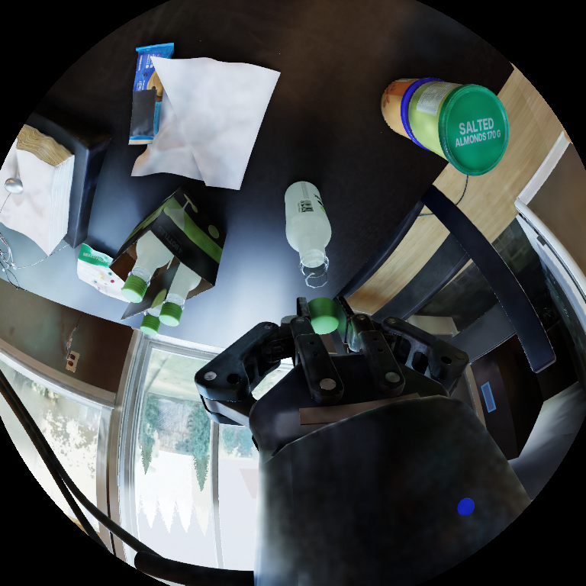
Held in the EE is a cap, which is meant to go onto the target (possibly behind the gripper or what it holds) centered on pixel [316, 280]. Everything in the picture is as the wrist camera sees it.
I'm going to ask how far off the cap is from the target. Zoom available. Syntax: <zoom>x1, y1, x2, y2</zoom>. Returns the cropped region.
<zoom>260, 240, 360, 340</zoom>
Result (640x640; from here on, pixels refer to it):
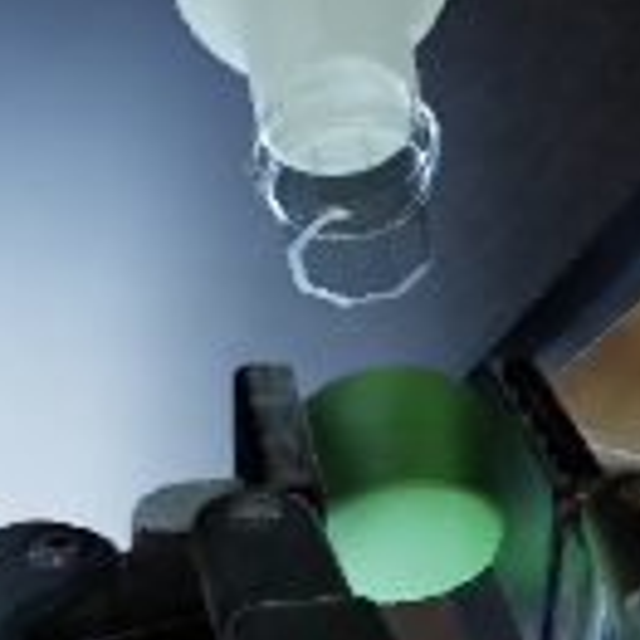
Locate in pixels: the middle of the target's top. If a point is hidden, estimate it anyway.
(362, 256)
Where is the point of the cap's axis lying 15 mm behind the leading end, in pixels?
(400, 528)
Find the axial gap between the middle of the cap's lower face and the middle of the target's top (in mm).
26.0 mm
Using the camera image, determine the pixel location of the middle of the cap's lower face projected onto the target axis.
(387, 415)
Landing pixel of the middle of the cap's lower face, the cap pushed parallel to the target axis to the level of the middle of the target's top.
(361, 272)
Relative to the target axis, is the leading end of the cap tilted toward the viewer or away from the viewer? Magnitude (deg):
away, 6°
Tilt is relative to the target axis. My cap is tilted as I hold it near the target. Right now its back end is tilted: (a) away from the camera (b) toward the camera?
b
